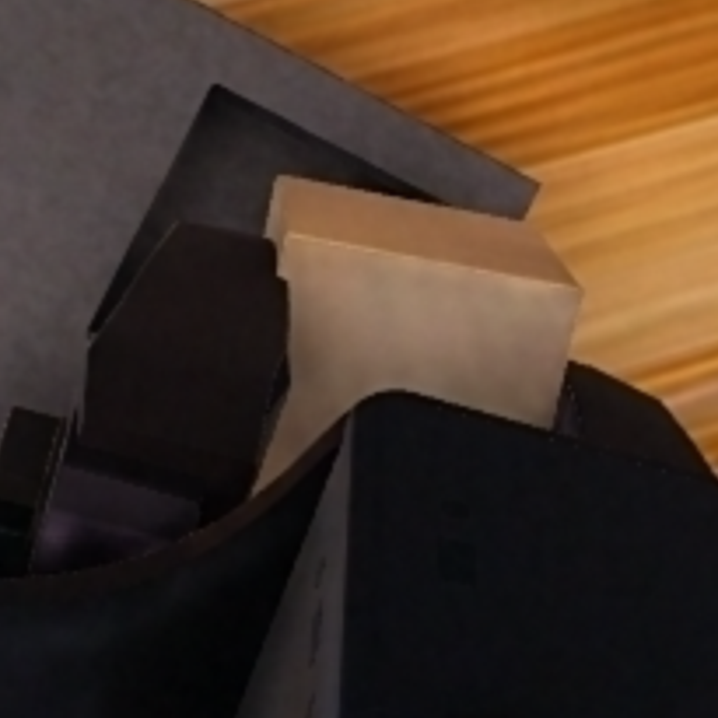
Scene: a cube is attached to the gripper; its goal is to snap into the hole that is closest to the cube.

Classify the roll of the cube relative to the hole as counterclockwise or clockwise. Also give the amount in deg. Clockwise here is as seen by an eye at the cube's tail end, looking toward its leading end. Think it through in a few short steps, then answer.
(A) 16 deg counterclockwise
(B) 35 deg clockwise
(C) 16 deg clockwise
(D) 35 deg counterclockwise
Across its leading end, its midline runs from (250, 301) to (507, 348)
Matched to the hole, that would run from (263, 266) to (494, 382)
So it's rolled about 16° counterclockwise
So: A
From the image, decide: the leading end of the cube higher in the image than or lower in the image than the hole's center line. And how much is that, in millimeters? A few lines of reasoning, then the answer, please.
Leading end at (380, 325), hole at (276, 273)
Gap along the axis ≈ 8.5 mm
Pushed straight in, it lands at (369, 321)
Its miss has a component of 48.2 px down in the image
Scale that way ≈ 8.67 px/mm
Offset = 48.2 / 8.67 = 5.6 mm
So: 5.6 mm lower
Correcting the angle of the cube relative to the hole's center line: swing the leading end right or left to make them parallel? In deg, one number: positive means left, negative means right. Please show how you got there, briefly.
Leading end at (380, 325)
20 mm back along its center line: (396, 377)
If it were straight, that would be at (409, 337)
The difference has a component of 12.2 px left
At about 9.75 px/mm, that's 12.2 / 9.75 = 1.3 mm
Its tail end leans asin(1.3 / 20) = 4° that way, so its leading end points right
So: 4
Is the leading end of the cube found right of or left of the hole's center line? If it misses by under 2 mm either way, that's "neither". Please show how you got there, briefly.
Leading end at (380, 325), hole at (276, 273)
Gap along the axis ≈ 8.5 mm
Pushed straight in, it lands at (369, 321)
Its miss has a component of 93.3 px right
Scale that way ≈ 8.64 px/mm
Offset = 93.3 / 8.64 = 10.8 mm
So: Right
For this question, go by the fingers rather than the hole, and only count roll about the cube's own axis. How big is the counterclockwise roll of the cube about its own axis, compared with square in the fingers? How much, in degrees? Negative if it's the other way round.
6
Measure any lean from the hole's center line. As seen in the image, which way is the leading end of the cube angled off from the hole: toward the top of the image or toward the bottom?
top
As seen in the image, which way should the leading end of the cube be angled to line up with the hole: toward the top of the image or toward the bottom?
bottom
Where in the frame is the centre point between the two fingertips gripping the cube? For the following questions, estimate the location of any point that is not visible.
(392, 381)
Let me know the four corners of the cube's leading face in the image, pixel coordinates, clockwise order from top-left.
(276, 172), (537, 223), (479, 470), (225, 427)
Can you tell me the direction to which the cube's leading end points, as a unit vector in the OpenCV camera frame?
[-0.12, -0.26, 0.96]
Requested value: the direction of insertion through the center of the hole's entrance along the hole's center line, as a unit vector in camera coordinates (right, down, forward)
[-0.18, -0.05, 0.98]
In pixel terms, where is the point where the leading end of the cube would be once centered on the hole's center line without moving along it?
(283, 276)
